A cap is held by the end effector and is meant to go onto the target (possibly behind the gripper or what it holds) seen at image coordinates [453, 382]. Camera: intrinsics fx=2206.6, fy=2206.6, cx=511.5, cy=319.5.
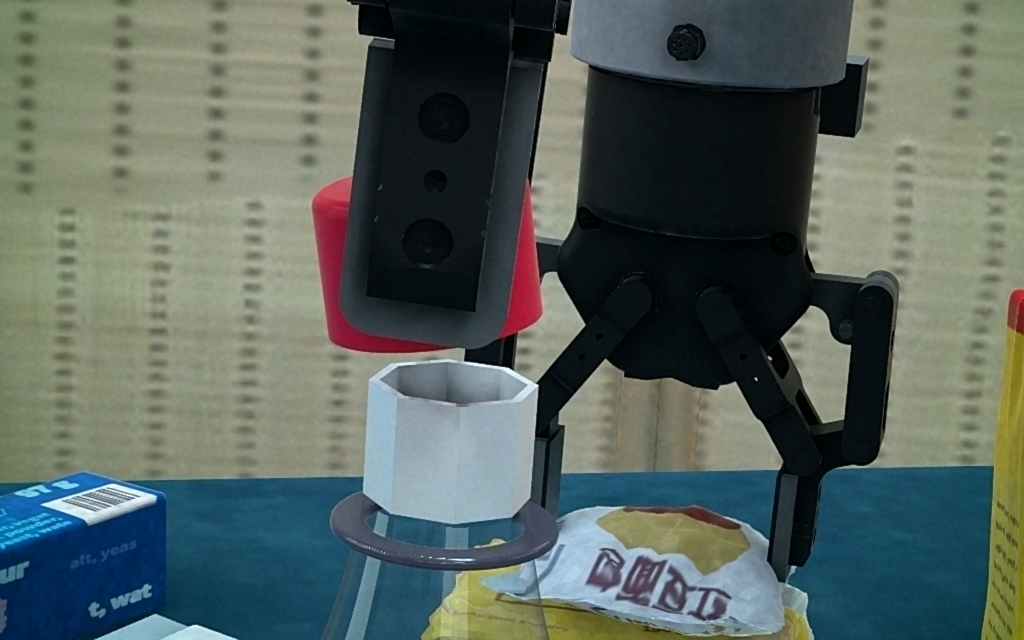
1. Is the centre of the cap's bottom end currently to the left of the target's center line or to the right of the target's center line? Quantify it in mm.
Left, 3.1 mm

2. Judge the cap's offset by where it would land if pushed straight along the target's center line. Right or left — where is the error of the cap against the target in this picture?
Left

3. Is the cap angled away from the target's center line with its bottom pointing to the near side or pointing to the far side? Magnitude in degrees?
0°

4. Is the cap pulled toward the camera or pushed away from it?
pulled

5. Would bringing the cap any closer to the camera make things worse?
Yes

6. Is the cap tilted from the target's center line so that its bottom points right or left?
Right

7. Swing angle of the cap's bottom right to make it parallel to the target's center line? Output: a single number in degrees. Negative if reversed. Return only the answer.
-10
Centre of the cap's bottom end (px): (435, 322)
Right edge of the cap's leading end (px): (543, 310)
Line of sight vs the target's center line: 74°
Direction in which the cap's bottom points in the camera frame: [0.11, 0.96, 0.25]
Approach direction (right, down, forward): [-0.07, 0.97, 0.25]
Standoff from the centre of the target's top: 12.5 mm
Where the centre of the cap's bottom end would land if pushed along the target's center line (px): (430, 407)
